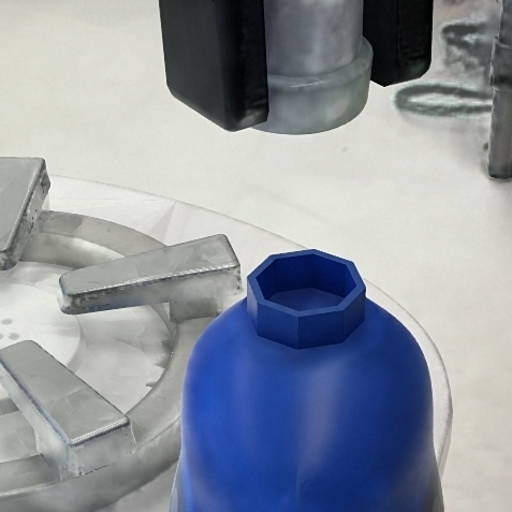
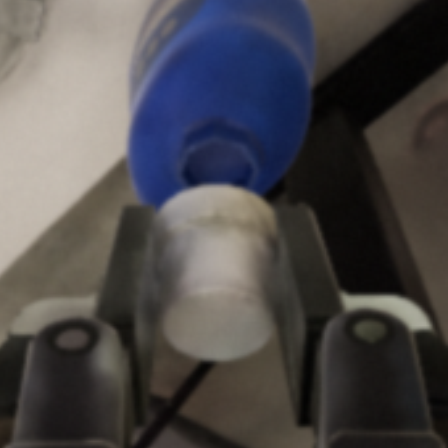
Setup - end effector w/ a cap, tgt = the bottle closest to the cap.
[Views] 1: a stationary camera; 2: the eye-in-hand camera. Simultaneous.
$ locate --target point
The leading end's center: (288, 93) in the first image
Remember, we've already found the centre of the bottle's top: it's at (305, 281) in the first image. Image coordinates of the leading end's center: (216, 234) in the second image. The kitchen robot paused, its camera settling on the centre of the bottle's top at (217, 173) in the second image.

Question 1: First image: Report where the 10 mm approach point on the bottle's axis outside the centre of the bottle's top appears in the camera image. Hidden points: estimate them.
(306, 229)

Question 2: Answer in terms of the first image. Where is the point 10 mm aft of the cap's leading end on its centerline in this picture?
(293, 37)

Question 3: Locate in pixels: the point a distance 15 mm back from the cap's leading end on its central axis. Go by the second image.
(217, 292)

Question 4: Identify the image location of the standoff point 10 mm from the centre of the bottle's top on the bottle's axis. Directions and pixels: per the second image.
(217, 196)

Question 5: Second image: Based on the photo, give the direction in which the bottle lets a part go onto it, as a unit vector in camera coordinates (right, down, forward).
[-0.06, -0.48, 0.88]

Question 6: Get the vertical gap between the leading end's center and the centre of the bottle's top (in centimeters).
3.21

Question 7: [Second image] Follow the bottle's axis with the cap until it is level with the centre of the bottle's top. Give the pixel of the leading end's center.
(217, 151)

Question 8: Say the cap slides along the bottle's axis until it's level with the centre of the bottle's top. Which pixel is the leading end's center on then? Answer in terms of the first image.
(288, 264)

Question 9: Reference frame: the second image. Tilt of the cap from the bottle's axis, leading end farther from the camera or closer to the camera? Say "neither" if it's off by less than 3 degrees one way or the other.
Closer

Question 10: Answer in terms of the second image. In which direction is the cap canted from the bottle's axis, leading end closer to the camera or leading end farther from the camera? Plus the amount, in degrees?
7 degrees closer

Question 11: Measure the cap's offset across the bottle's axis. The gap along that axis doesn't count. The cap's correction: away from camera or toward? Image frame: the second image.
Away from the camera.

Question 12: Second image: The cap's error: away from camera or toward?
Toward the camera.

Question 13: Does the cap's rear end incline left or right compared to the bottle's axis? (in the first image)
Right
